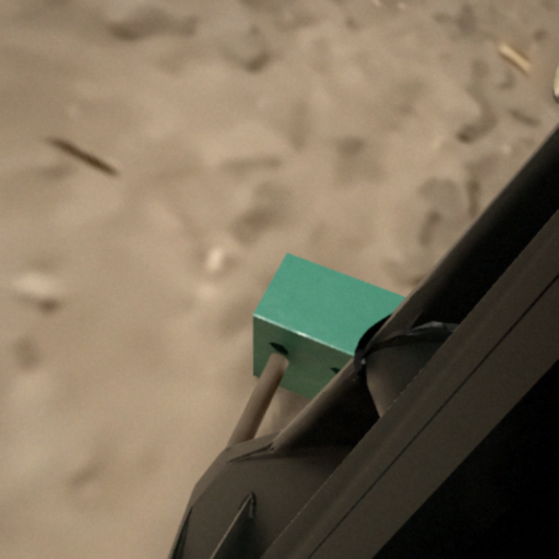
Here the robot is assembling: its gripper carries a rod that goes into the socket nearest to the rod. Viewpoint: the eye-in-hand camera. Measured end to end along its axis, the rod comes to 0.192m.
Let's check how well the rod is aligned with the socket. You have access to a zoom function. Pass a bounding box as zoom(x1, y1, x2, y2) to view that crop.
zoom(210, 320, 320, 430)
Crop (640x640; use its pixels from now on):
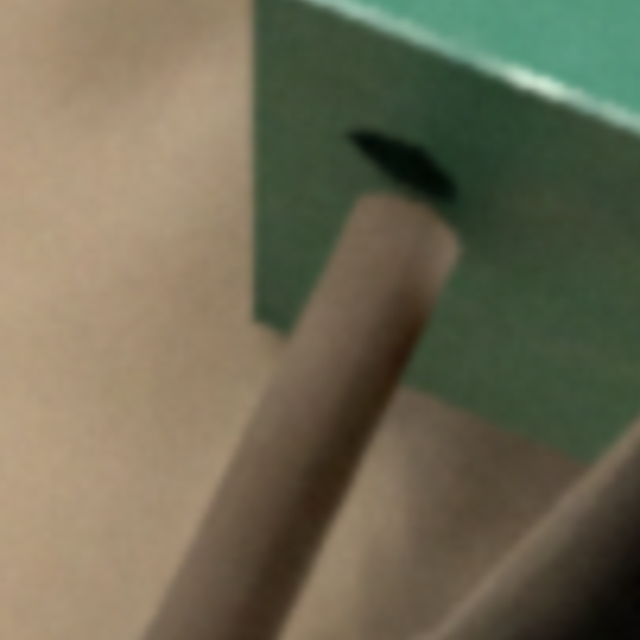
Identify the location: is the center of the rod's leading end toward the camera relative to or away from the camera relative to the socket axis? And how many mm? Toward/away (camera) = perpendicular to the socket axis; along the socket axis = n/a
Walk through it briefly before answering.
Leading end at (418,222), socket at (401,161)
Gap along the axis ≈ 0.6 mm
Pushed straight in, it lands at (424,210)
Its miss has a component of 32.6 px away from the camera
Scale that way ≈ 10.81 px/mm
Offset = 32.6 / 10.81 = 3.0 mm
Final answer: Away, 3.0 mm
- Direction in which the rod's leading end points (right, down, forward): [0.39, -0.72, 0.57]
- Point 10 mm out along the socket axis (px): (296,369)
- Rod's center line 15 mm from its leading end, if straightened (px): (262,538)
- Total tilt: 3 deg
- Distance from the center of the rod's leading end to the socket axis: 3.5 mm
